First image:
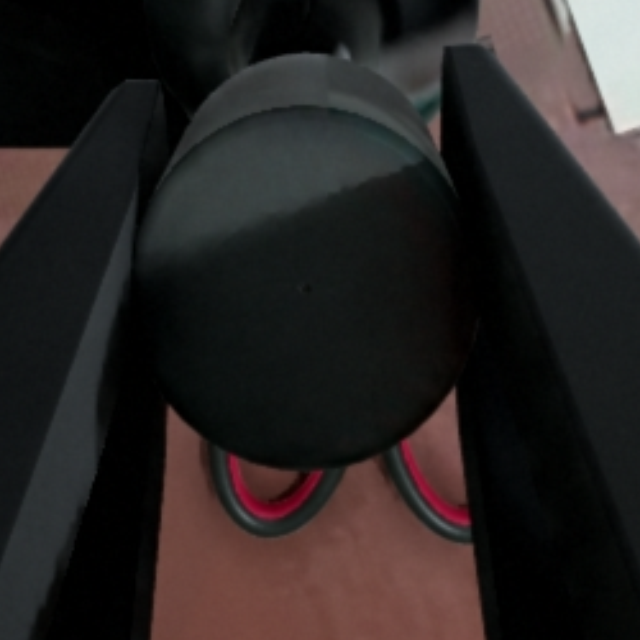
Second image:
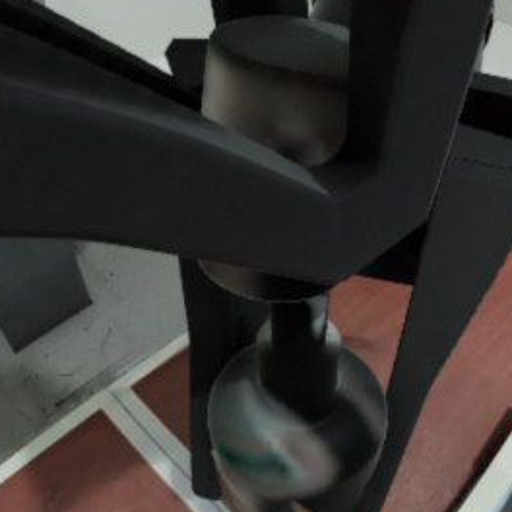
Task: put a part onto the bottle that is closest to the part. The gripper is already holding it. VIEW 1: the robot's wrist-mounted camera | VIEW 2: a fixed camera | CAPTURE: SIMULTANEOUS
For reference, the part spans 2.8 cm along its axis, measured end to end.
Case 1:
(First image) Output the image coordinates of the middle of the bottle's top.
(297,90)
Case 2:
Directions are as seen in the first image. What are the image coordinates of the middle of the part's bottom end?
(307,190)
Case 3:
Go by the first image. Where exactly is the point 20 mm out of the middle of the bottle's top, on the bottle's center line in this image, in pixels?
(281,172)
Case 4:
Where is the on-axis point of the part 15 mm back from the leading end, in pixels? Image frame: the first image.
(306,236)
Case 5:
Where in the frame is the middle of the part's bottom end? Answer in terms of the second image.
(272,249)
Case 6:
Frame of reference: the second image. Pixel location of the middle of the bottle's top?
(299,289)
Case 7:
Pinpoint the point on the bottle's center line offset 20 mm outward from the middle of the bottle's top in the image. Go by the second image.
(300,174)
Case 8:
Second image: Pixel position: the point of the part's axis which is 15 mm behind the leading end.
(289,149)
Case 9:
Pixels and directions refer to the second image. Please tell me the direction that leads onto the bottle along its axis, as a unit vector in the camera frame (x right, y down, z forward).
[-0.07, 0.63, 0.77]
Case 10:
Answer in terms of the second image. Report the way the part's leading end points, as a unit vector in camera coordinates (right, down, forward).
[-0.21, 0.65, 0.73]
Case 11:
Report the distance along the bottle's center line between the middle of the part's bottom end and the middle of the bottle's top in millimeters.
10.5 mm
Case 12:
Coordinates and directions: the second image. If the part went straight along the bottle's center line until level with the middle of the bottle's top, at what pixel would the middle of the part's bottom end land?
(274,305)
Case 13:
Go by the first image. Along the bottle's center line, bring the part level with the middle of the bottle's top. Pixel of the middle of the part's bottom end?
(313,146)
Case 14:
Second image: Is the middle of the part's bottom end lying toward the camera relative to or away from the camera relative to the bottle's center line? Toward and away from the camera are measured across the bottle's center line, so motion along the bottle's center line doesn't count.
toward
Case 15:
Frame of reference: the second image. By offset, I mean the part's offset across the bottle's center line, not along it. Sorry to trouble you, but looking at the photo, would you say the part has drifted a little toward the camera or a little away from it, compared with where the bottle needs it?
toward
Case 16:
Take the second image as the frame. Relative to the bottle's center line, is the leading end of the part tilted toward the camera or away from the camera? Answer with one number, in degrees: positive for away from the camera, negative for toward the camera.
-1
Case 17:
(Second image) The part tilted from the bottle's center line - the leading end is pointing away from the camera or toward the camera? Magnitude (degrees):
1° toward
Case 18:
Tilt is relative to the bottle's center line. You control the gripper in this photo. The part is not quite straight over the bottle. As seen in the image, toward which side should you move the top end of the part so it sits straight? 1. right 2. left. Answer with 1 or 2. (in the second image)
2
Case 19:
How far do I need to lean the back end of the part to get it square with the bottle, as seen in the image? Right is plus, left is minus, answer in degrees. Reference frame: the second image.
-9°
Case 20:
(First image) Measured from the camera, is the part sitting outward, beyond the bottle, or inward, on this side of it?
Outward
